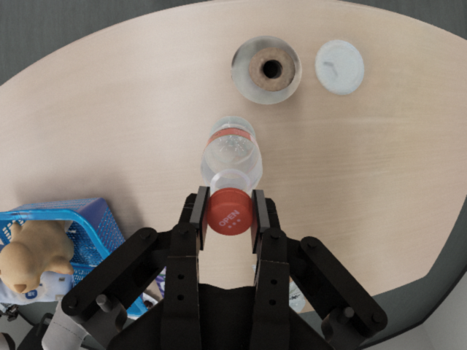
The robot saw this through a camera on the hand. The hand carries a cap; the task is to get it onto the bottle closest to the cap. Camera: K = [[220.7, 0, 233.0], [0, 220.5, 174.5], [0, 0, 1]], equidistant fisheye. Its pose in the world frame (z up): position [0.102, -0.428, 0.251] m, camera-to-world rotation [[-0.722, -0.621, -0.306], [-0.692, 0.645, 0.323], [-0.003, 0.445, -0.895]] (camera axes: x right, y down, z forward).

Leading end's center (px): (230, 205)
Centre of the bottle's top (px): (230, 188)
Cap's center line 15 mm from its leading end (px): (229, 221)
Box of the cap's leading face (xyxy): [208, 187, 252, 221]
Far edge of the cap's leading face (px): (229, 221)
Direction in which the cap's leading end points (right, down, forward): [0.02, -0.53, 0.85]
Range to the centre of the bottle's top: 16.7 cm
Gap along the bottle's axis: 25.4 mm
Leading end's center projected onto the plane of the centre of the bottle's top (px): (230, 186)
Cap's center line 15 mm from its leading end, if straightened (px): (229, 219)

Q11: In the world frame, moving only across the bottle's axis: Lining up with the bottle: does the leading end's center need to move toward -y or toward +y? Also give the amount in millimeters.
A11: +y, 1.3 mm

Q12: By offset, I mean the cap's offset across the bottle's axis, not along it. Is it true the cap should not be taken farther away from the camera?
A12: No

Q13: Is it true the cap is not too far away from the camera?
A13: Yes

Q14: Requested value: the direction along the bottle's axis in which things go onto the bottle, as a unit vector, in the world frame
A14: [0.00, 0.00, -1.00]

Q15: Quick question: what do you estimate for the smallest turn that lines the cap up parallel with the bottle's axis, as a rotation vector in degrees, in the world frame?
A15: [5, 3, 0]

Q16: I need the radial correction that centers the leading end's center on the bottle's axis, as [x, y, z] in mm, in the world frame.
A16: [-1.3, 1.3, 0.0]
